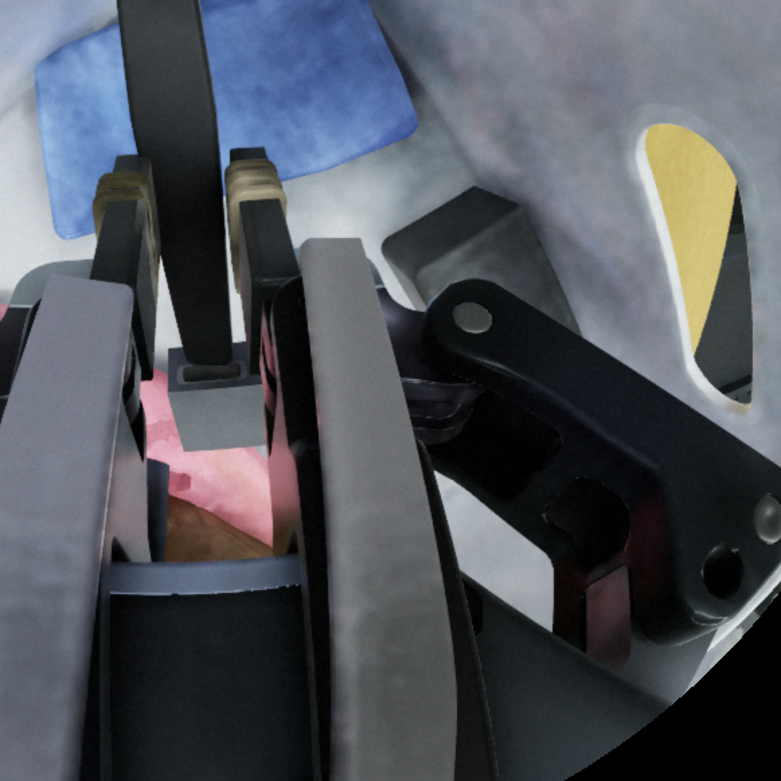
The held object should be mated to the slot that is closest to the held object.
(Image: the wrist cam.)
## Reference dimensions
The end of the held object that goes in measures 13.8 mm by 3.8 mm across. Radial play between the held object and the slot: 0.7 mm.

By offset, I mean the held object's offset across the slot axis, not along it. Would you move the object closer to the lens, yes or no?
Yes
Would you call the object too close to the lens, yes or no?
No
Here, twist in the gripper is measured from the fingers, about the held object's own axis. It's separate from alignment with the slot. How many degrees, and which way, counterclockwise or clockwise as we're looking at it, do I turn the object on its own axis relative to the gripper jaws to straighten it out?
7.4 degrees counterclockwise
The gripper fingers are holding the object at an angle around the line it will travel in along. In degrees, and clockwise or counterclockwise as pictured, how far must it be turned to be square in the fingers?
7.4 degrees, counterclockwise
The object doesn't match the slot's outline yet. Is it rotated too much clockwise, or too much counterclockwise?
It's rotated too much clockwise.
